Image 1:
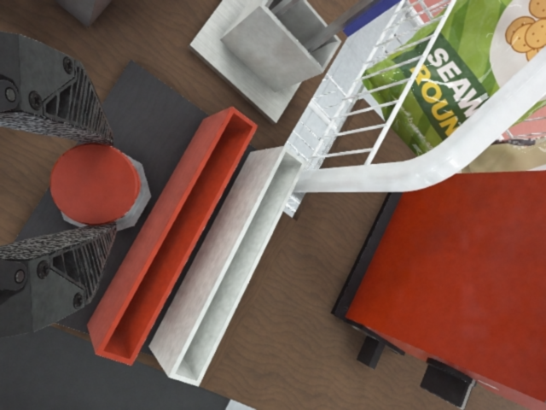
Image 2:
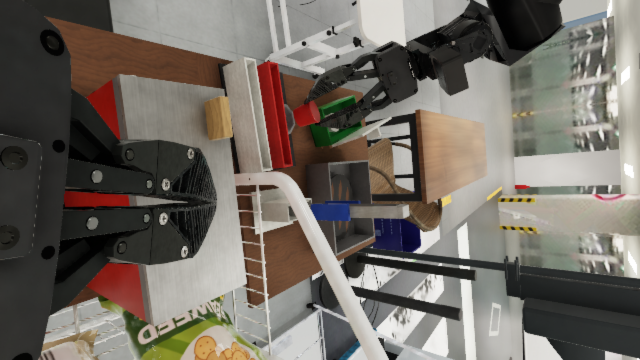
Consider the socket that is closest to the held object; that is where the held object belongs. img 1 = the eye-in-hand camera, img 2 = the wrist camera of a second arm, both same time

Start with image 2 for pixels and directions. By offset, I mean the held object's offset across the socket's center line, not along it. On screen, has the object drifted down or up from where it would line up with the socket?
Down
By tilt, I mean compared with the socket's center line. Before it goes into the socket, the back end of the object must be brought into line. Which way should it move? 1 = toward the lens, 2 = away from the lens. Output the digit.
1
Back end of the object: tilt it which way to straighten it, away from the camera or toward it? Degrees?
Toward the camera, 19°
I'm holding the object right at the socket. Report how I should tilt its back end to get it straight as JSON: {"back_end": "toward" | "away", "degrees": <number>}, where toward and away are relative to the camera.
{"back_end": "toward", "degrees": 19}
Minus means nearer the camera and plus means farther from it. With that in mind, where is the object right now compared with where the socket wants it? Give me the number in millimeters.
+2 mm
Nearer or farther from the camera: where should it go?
nearer
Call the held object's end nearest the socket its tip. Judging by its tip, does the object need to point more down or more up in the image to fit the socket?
up
